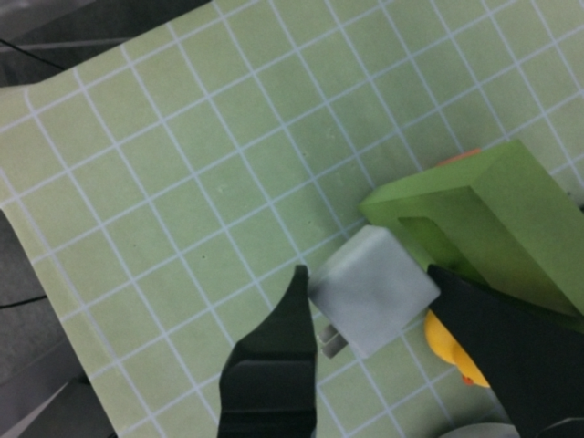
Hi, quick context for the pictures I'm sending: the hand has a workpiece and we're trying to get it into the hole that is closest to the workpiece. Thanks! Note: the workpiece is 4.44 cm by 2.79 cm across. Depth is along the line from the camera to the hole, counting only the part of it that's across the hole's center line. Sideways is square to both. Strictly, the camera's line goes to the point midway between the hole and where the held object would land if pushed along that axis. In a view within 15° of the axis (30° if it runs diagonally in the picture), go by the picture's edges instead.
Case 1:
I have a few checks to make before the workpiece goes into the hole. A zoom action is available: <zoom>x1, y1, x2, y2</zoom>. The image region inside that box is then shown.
<zoom>250, 108, 580, 438</zoom>
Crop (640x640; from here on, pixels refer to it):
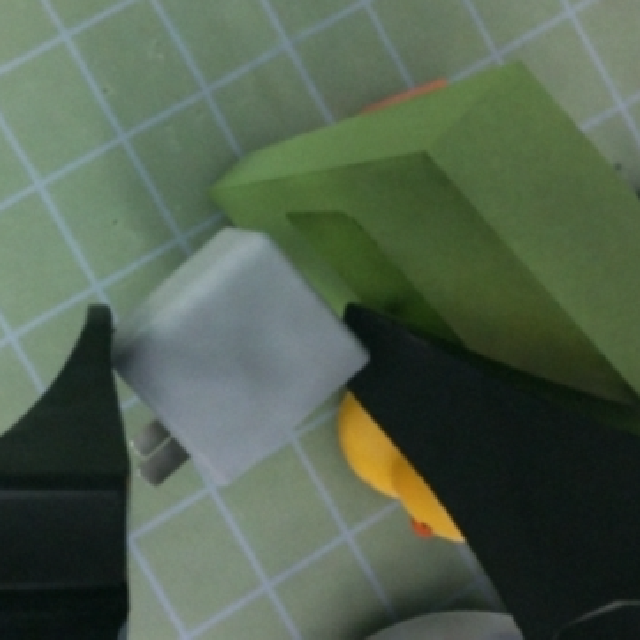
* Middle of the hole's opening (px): (365, 273)
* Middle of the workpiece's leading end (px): (295, 282)
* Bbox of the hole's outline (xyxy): [281, 210, 472, 351]
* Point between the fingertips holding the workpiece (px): (223, 331)
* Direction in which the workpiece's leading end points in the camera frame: [0.75, -0.66, 0.00]
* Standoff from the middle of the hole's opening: 14.4 mm
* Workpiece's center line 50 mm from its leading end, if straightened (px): (166, 406)
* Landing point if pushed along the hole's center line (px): (332, 248)

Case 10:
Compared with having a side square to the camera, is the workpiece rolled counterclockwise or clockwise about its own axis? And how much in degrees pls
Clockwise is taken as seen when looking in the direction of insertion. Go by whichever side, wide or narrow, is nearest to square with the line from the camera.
Clockwise, 26.7°

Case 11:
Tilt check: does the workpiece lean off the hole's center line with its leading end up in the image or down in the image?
Down

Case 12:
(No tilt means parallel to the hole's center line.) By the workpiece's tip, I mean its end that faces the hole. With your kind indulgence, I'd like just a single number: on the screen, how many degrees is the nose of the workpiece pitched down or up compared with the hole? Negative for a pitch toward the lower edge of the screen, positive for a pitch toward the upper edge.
-2.1°

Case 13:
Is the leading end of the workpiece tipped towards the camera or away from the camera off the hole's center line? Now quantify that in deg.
Towards, 1.9°

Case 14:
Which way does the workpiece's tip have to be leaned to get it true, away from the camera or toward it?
Away
